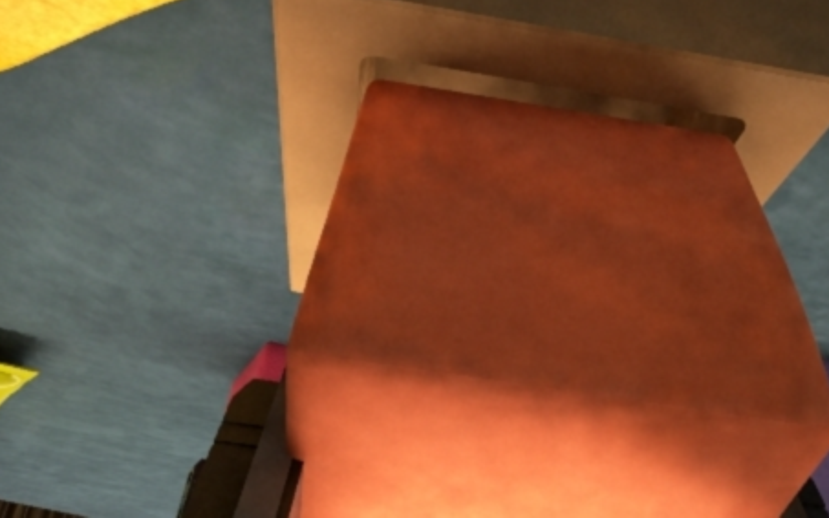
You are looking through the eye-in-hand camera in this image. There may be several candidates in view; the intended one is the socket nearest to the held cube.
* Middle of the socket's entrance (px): [517, 196]
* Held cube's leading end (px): [516, 243]
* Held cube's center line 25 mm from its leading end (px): [517, 326]
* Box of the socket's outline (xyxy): [347, 52, 751, 296]
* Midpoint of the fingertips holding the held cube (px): [516, 428]
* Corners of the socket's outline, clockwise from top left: [360, 52], [751, 120], [626, 296], [347, 252]
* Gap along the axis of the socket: 12.2 mm
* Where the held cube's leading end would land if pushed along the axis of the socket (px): [519, 196]
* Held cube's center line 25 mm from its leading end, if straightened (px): [509, 350]
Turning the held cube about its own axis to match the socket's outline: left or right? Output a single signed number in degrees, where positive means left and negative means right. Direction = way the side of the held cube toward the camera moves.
-1
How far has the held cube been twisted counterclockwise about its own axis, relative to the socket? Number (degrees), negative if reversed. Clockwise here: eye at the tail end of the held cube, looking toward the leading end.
+1
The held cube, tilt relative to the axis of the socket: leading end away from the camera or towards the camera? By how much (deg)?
19° away
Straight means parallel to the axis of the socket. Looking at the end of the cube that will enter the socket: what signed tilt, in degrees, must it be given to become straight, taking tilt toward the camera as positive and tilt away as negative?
19°
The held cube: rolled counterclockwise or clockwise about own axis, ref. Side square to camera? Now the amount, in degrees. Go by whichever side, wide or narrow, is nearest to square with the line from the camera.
12° clockwise
